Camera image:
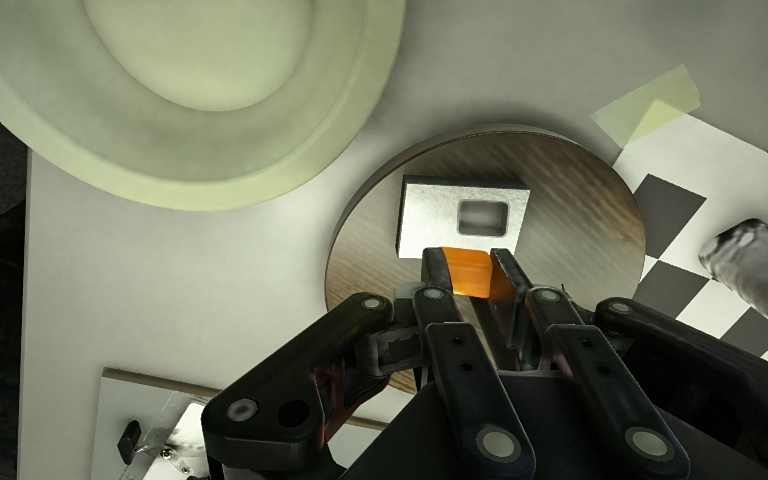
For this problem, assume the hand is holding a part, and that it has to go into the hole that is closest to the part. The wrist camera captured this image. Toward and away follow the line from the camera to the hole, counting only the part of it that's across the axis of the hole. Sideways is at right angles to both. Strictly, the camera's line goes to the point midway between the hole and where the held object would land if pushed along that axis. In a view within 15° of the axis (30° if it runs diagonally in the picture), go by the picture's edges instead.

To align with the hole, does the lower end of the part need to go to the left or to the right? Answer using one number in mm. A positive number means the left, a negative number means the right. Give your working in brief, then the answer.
Leading end at (461, 263), hole at (483, 219)
Gap along the axis ≈ 27.6 mm
Pushed straight in, it lands at (448, 231)
Its miss has a component of 37.0 px to the left
Scale that way ≈ 2.22 px/mm
Offset = 37.0 / 2.22 = 16.7 mm
=> -16.7
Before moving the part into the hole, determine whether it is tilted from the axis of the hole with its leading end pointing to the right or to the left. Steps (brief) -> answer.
Leading end at (461, 263)
10 mm back along its center line: (463, 277)
If it were straight, that would be at (467, 276)
The difference has a component of 4.2 px to the left
At about 2.62 px/mm, that's 4.2 / 2.62 = 1.6 mm
Its back end leans asin(1.6 / 10) = 9° that way, so its leading end points to the right
=> right
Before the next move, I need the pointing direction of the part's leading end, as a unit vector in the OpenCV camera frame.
[0.09, -0.52, 0.85]
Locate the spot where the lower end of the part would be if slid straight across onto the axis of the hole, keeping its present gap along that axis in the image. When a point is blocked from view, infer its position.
(501, 249)
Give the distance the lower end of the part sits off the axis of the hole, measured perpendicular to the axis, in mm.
16.8
